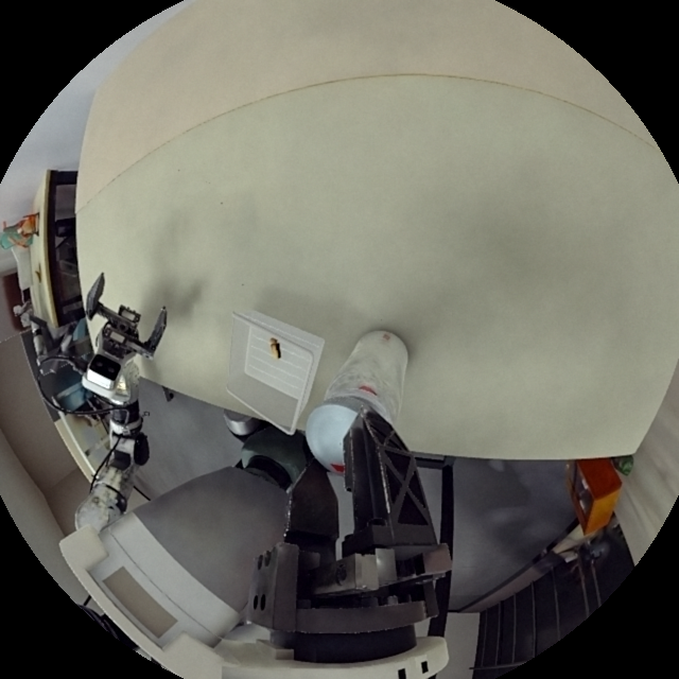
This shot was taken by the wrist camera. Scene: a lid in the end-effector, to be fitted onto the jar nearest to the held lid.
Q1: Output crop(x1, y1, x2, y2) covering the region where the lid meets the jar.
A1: crop(270, 340, 410, 480)
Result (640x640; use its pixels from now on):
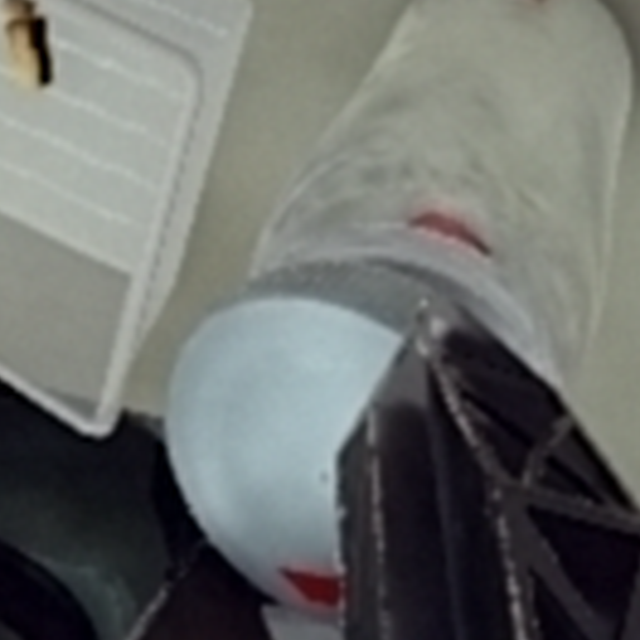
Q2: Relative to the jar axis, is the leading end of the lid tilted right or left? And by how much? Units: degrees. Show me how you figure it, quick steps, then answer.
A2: Leading end at (362,442)
10 mm back along its center line: (322,479)
If it were straight, that would be at (340,493)
The difference has a component of 21.5 px left
At about 8.31 px/mm, that's 21.5 / 8.31 = 2.6 mm
Its back end leans asin(2.6 / 10) = 15° that way, so its leading end points right
Final answer: 15 degrees right
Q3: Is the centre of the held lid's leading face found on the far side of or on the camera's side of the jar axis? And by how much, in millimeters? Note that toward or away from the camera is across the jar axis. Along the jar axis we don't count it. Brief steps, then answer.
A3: Leading end at (362,442), jar at (383,395)
Gap along the axis ≈ 7.5 mm
Pushed straight on, it lands at (377,406)
Its miss has a component of 12.6 px away from the camera
Scale that way ≈ 5.64 px/mm
Offset = 12.6 / 5.64 = 2.2 mm
Final answer: 2.2 mm to the far side
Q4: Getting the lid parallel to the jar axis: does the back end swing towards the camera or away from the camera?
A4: Away
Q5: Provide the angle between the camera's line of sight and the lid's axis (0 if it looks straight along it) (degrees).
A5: 41
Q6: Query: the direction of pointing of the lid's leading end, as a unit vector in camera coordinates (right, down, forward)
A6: [0.50, -0.15, 0.85]
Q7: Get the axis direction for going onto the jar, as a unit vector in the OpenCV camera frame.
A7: [0.30, -0.33, 0.90]
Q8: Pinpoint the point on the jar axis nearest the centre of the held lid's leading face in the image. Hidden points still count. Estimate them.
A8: (368,431)
